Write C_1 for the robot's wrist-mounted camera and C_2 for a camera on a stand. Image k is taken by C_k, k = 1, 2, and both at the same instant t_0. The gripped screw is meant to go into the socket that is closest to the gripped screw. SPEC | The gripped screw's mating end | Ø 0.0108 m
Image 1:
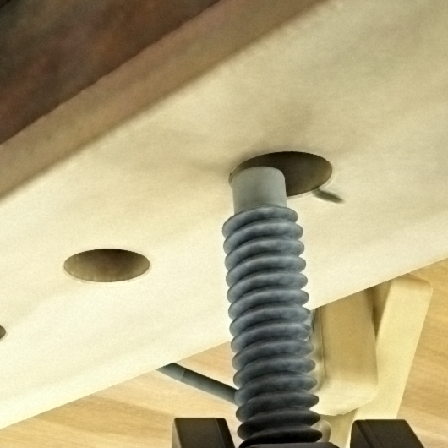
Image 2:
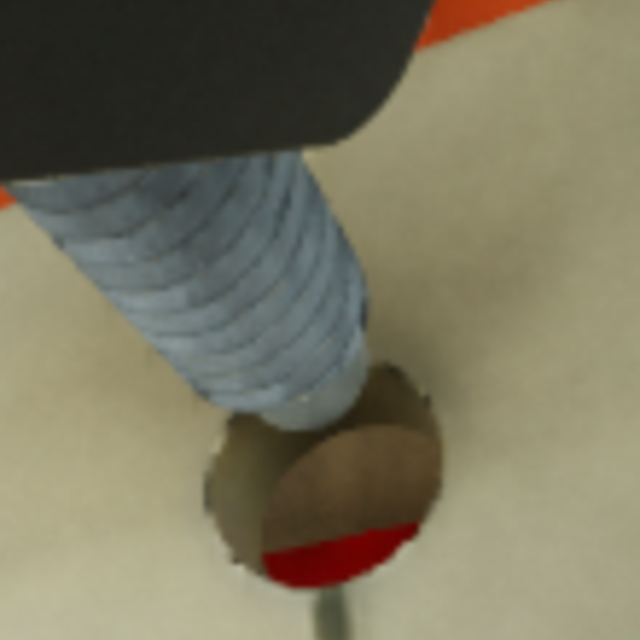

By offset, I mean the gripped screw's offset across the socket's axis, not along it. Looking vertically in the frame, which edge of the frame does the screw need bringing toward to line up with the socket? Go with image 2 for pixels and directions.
The bottom edge
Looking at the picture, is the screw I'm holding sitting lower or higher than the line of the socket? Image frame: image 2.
higher
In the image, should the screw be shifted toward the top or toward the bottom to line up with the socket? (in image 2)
Toward the bottom
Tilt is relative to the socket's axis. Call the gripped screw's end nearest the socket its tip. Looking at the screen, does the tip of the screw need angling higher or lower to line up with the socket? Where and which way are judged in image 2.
Lower
